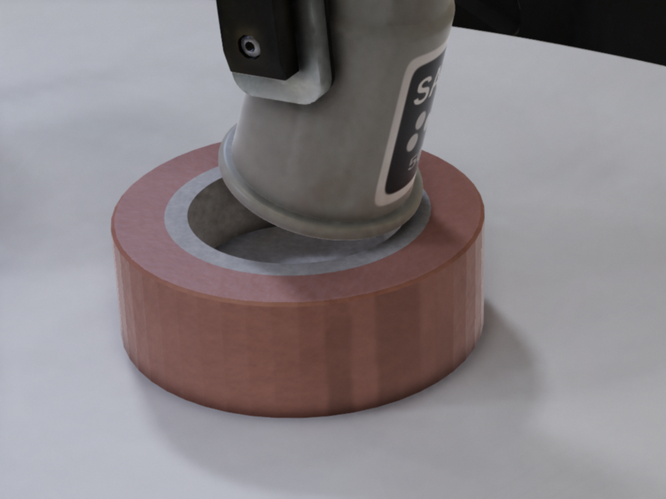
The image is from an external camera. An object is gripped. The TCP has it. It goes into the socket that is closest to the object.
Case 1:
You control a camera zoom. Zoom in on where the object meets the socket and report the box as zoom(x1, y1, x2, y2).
zoom(30, 0, 440, 410)
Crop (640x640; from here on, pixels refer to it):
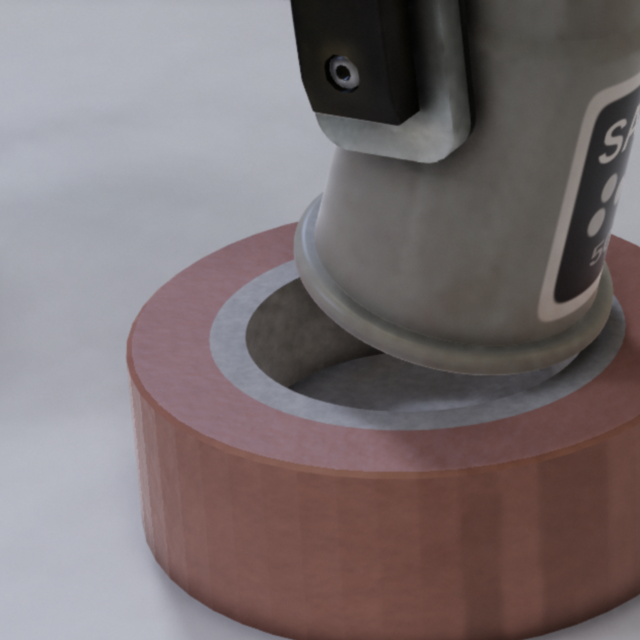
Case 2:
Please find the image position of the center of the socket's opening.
[417, 327]
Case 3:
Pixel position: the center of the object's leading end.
[451, 280]
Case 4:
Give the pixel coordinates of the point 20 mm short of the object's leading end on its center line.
[478, 167]
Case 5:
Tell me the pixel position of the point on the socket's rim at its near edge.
[419, 411]
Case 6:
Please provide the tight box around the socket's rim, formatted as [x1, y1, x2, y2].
[245, 251, 588, 411]
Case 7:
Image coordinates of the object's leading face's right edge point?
[607, 302]
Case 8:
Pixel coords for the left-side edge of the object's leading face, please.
[292, 257]
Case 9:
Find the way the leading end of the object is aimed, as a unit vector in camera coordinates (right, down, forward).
[-0.20, 0.77, 0.61]
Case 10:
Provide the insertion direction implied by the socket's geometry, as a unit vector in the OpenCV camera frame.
[0.03, 0.88, 0.48]
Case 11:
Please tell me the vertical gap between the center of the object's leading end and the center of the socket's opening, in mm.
7.0
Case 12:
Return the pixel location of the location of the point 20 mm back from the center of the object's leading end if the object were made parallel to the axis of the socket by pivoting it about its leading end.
[446, 153]
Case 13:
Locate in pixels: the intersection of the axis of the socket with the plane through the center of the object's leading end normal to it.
[415, 284]
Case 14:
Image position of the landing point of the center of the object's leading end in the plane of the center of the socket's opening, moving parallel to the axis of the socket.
[452, 323]
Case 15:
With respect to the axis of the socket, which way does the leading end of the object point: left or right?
left
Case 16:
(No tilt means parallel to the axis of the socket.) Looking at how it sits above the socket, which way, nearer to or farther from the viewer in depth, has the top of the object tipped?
Toward the viewer
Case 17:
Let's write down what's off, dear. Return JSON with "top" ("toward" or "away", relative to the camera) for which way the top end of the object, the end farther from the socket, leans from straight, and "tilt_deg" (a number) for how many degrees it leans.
{"top": "toward", "tilt_deg": 10}
